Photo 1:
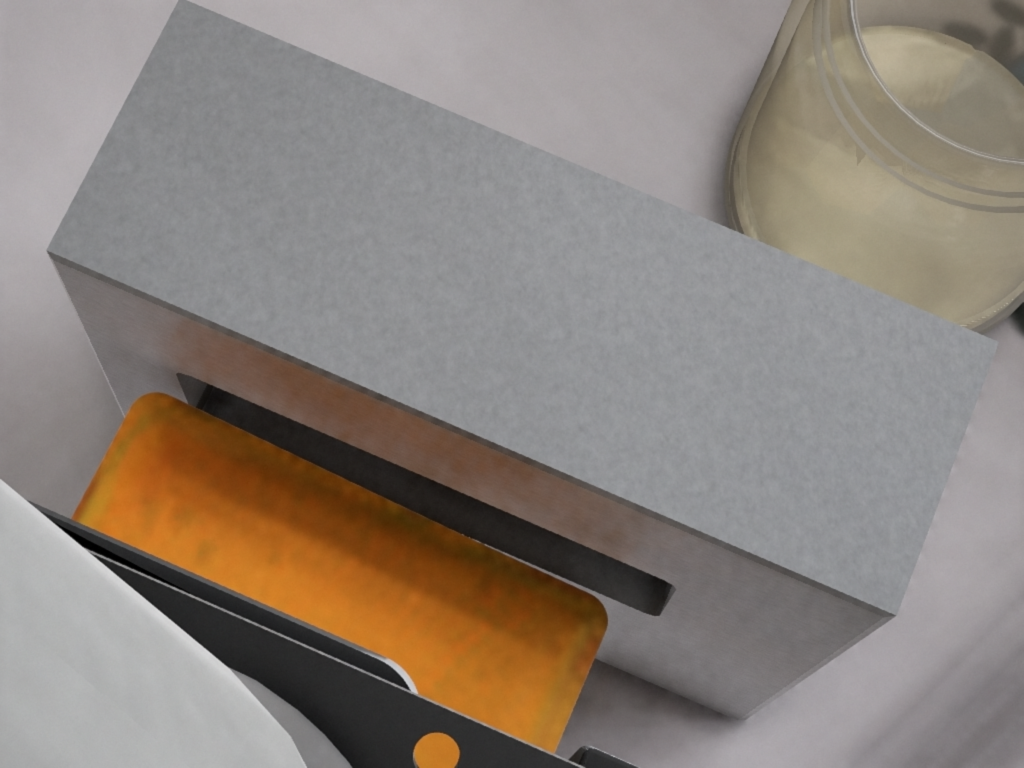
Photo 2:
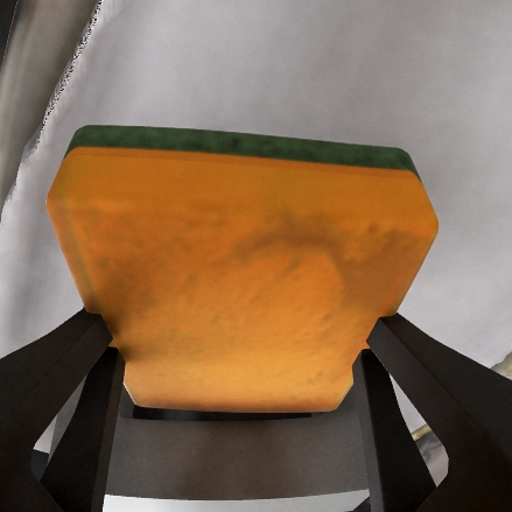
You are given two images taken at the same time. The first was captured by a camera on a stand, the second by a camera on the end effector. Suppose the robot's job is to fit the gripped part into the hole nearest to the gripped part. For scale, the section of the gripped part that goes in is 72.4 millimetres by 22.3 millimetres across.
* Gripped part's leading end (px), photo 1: (375, 513)
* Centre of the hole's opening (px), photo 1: (424, 497)
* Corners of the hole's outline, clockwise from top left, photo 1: (174, 368), (681, 587), (657, 618), (191, 416)
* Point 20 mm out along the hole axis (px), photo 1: (366, 625)
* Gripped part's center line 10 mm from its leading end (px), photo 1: (344, 574)
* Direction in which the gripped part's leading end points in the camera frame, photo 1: [0.39, -0.83, 0.39]
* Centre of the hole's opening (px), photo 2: (221, 390)
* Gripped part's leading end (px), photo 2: (236, 386)
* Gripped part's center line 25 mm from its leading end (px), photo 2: (238, 358)
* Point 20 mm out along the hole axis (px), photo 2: (220, 364)
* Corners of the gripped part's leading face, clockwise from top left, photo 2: (143, 354), (328, 359), (333, 412), (136, 407)
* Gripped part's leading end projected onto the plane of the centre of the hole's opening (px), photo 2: (235, 392)
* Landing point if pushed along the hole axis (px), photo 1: (389, 481)
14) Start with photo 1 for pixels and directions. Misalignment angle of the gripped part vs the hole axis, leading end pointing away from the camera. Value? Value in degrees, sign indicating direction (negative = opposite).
+7
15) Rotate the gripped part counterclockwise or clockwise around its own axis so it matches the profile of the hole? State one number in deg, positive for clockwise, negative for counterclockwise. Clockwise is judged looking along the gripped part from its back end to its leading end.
-2
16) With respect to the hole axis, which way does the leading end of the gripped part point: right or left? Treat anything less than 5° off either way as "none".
none
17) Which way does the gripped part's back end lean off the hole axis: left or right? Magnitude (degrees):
1° left
